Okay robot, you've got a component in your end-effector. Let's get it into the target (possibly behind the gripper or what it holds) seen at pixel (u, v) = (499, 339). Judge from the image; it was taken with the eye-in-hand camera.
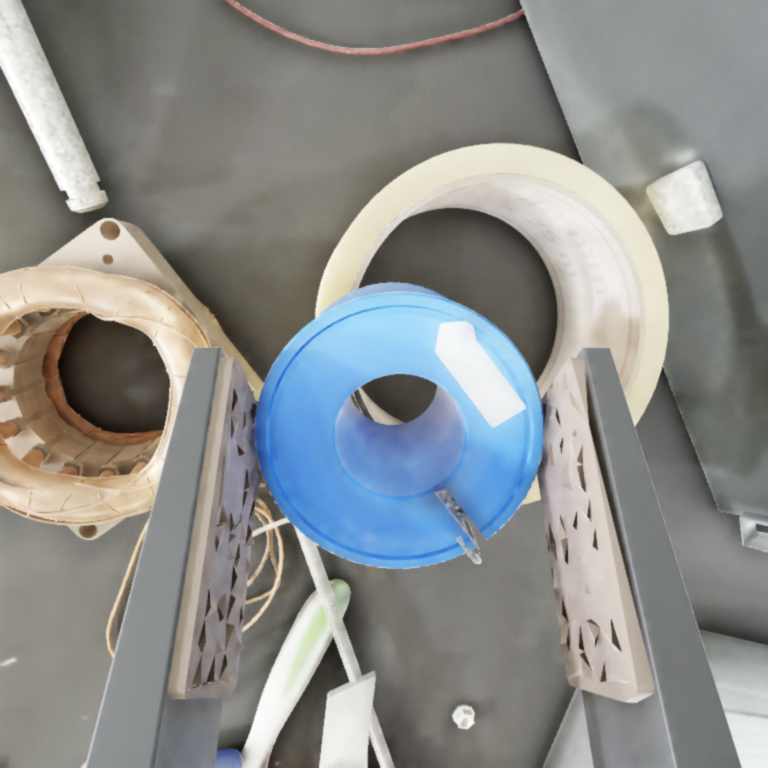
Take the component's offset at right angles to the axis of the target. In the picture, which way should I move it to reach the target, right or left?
right

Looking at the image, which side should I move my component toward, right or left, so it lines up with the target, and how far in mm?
Right, 29.4 mm

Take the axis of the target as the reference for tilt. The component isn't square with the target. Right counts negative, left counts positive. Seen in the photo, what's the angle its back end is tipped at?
6°

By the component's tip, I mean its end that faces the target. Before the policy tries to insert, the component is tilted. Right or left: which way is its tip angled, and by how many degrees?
Right, 6 degrees

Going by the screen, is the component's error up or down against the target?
The error is down on the screen.
